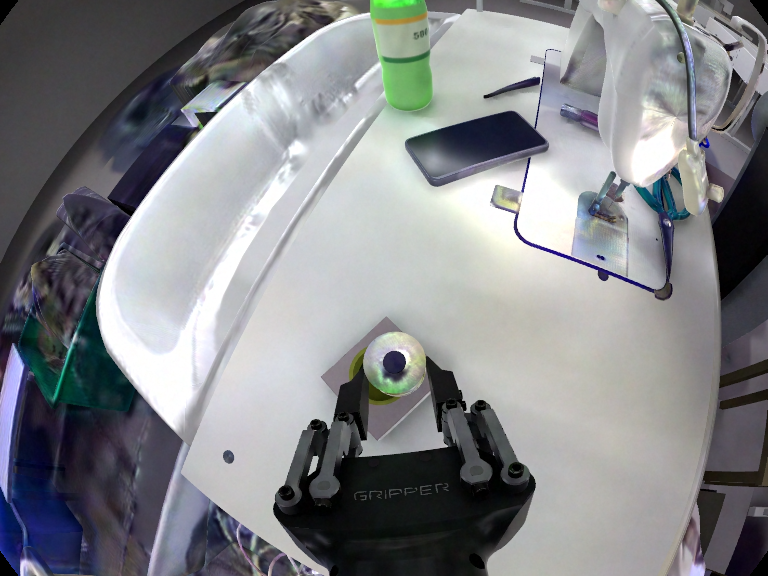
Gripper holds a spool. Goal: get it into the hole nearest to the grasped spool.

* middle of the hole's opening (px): (379, 373)
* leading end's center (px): (398, 369)
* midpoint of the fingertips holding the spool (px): (396, 361)
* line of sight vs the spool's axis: 10°
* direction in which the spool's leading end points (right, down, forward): [0.12, 0.40, 0.91]
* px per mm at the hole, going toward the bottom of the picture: 1.3
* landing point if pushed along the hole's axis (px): (401, 374)
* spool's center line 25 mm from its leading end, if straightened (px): (393, 362)
